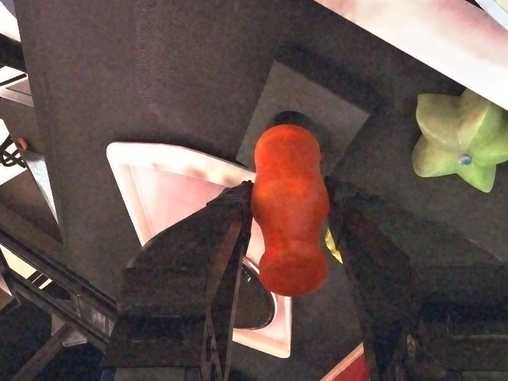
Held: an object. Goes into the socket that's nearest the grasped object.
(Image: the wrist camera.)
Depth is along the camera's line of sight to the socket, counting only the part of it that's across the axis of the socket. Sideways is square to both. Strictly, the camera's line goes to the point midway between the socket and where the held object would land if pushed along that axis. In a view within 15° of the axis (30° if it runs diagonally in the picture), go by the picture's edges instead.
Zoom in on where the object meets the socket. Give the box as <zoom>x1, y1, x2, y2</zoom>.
<zoom>90, 40, 350, 300</zoom>
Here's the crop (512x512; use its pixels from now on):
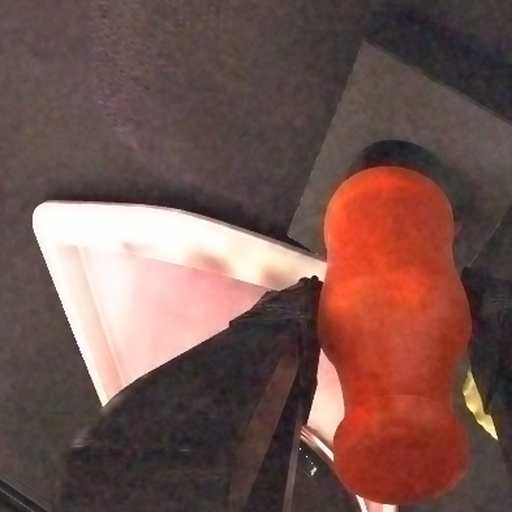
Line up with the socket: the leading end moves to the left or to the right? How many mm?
0.0 mm
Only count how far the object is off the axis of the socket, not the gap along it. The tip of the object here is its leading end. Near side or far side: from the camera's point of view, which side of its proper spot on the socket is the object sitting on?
Far side
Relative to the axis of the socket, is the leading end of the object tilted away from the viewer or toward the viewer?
Away
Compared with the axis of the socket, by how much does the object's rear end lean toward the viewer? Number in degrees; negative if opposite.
13
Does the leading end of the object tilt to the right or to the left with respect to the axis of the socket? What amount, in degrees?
Left, 20°
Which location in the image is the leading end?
[388, 218]
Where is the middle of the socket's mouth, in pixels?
[403, 198]
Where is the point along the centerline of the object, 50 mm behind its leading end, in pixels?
[397, 361]
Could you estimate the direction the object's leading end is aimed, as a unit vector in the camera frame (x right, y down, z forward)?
[0.04, -0.61, 0.79]
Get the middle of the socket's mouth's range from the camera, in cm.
17.4 cm
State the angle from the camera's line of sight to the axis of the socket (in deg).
36°
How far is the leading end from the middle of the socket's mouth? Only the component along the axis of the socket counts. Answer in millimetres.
9.1 mm
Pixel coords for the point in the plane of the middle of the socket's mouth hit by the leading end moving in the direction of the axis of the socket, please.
[402, 200]
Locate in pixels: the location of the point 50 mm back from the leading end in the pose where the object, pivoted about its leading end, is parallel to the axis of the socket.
[289, 348]
